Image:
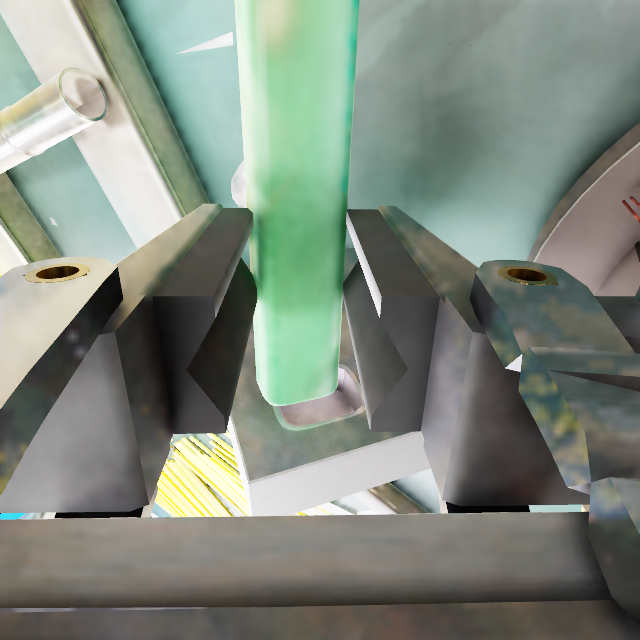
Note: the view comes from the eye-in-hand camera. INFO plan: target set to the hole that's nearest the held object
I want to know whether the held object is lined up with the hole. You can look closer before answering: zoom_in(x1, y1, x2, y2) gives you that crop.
zoom_in(160, 160, 550, 550)
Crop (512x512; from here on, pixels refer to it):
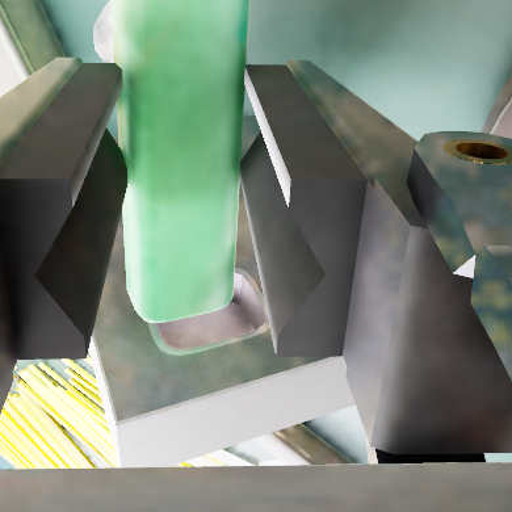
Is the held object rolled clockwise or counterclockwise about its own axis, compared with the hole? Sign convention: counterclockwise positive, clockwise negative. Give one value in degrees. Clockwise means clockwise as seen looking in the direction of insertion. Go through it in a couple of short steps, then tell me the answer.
Across its leading end, its midline runs from (133, 307) to (223, 288)
Matched to the hole, that would run from (133, 307) to (223, 289)
So it's rolled about 0°
Final answer: 0
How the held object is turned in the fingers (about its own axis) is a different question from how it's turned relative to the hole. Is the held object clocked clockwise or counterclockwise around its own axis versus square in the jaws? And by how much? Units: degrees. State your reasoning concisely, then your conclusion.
Across its leading end, its midline runs from (133, 307) to (223, 288)
Square in the fingers, that would run from (131, 298) to (227, 298)
So it's rolled about 19° counterclockwise
Final answer: 19° counterclockwise
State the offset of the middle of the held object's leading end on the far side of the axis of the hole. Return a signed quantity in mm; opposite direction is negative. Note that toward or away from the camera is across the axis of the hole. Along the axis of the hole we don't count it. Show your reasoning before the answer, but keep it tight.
Leading end at (179, 298), hole at (206, 308)
Gap along the axis ≈ 7.7 mm
Pushed straight in, it lands at (179, 320)
Its miss has a component of 13.0 px closer to the camera
Scale that way ≈ 3.29 px/mm
Offset = 13.0 / 3.29 = 4.0 mm
Final answer: -4.0
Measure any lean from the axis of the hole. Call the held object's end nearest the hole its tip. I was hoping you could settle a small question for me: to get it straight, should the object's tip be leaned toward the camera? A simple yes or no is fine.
No
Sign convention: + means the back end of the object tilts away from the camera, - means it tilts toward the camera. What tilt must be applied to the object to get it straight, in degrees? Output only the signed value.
-10
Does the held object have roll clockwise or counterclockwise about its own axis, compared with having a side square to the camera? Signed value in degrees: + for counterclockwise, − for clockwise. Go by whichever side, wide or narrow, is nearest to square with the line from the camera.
18
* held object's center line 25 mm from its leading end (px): (179, 198)
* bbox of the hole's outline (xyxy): [142, 267, 273, 355]
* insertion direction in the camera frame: [-0.03, 0.78, 0.63]
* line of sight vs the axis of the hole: 42°
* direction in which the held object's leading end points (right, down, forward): [-0.02, 0.88, 0.48]
